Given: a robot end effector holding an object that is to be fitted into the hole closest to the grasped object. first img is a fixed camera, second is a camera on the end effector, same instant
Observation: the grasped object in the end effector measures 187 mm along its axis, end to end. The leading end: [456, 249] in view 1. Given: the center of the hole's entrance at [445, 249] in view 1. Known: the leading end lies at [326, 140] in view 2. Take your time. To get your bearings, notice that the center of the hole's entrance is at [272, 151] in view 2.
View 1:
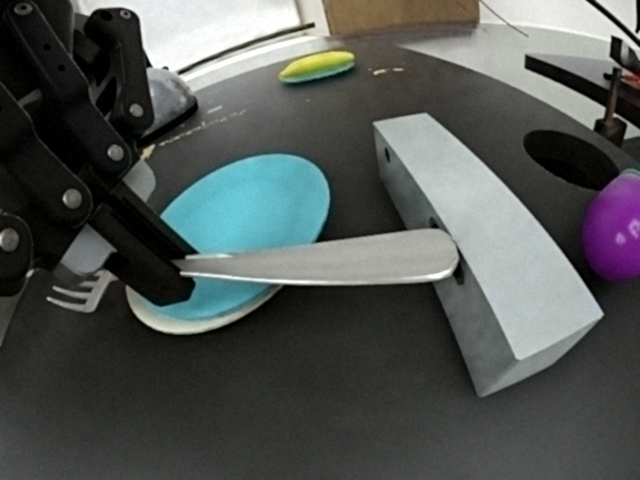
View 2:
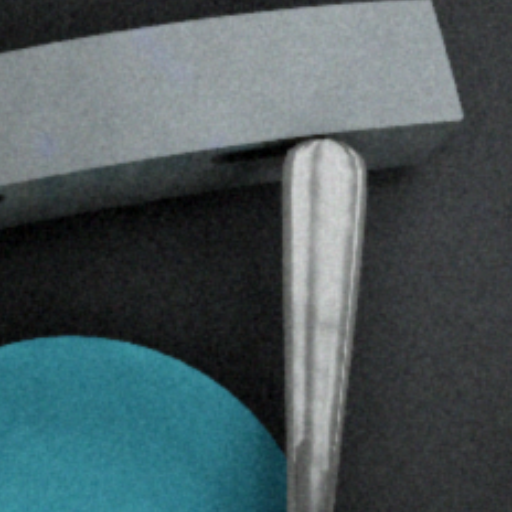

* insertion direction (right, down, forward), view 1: [0.97, -0.24, -0.06]
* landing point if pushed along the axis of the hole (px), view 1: [463, 247]
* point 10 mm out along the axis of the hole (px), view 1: [412, 258]
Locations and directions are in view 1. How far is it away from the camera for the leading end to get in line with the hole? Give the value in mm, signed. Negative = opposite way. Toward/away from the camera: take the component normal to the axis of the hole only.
12.8
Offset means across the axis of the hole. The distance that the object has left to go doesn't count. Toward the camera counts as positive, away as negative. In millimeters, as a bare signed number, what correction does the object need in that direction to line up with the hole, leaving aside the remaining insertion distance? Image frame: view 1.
-12.8
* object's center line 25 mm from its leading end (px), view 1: [352, 260]
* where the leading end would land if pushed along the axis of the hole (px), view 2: [323, 130]
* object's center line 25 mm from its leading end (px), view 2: [321, 271]
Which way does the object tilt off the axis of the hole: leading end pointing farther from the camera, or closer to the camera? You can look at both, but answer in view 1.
closer
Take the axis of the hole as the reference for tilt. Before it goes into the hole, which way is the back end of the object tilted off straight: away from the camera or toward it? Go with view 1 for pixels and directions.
The back end is tilted 10° away from the camera.
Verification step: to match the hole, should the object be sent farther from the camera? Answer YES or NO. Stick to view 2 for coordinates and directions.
YES
